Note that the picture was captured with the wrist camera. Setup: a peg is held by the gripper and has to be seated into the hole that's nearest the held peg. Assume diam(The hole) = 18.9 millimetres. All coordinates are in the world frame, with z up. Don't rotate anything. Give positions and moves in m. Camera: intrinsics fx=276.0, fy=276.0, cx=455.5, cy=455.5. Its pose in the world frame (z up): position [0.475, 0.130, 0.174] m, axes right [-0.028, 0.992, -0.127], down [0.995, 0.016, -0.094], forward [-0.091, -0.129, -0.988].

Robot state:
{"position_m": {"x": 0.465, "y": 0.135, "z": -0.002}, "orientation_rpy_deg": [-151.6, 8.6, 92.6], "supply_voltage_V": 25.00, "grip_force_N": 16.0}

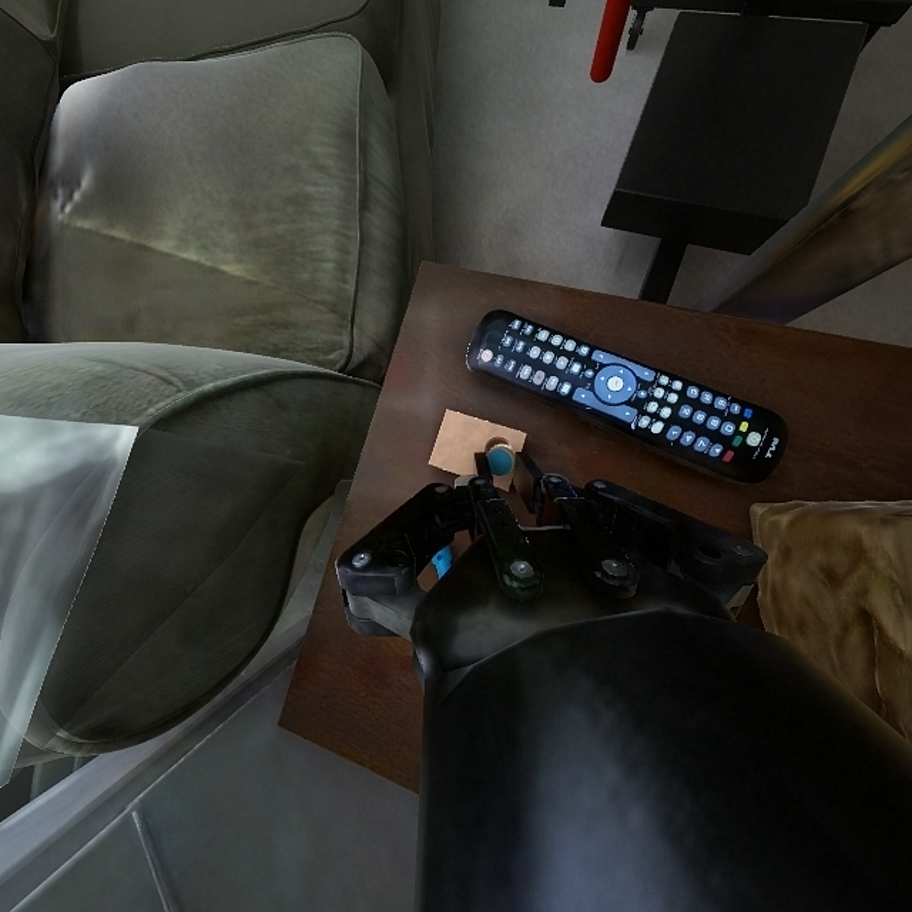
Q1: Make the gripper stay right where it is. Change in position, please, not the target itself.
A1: {"x": 0.000, "y": 0.000, "z": 0.000}
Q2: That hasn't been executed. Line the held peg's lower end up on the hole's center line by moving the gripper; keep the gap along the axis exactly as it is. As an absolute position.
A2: {"x": 0.459, "y": 0.133, "z": -0.002}
